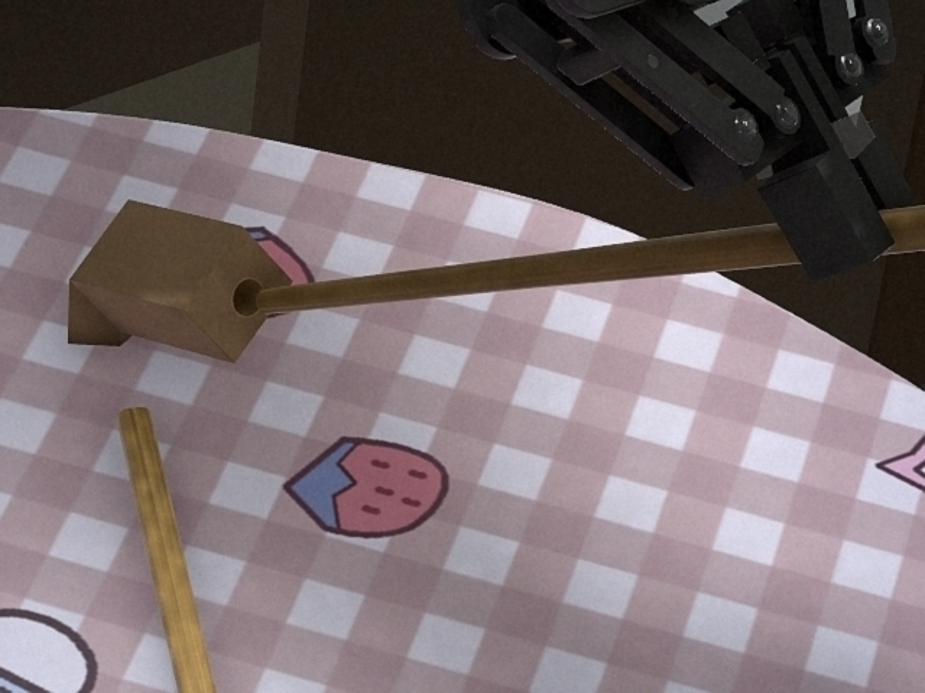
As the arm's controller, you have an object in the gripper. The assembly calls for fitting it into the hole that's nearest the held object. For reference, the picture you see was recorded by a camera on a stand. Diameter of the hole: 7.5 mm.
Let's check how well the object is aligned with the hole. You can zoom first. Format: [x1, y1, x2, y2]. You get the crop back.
[210, 220, 360, 370]
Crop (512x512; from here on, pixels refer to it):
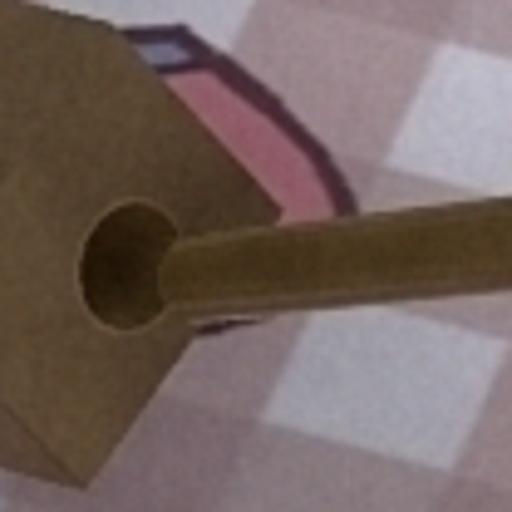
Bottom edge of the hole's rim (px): [114, 329]
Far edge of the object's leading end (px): [213, 289]
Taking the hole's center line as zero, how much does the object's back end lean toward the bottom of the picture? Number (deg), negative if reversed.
-13
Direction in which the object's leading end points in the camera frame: [-0.69, 0.06, 0.72]
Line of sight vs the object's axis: 41°
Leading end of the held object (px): [181, 281]
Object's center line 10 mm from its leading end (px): [293, 268]
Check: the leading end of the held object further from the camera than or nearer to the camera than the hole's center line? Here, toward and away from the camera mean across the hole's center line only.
Further
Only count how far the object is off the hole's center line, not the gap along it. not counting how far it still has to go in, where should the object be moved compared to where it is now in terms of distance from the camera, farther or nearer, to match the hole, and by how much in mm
nearer, 2 mm
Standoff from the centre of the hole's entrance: 0.3 cm
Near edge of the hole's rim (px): [81, 253]
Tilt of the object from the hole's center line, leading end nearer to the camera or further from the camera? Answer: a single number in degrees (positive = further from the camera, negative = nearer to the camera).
0
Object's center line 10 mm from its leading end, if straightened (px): [286, 308]
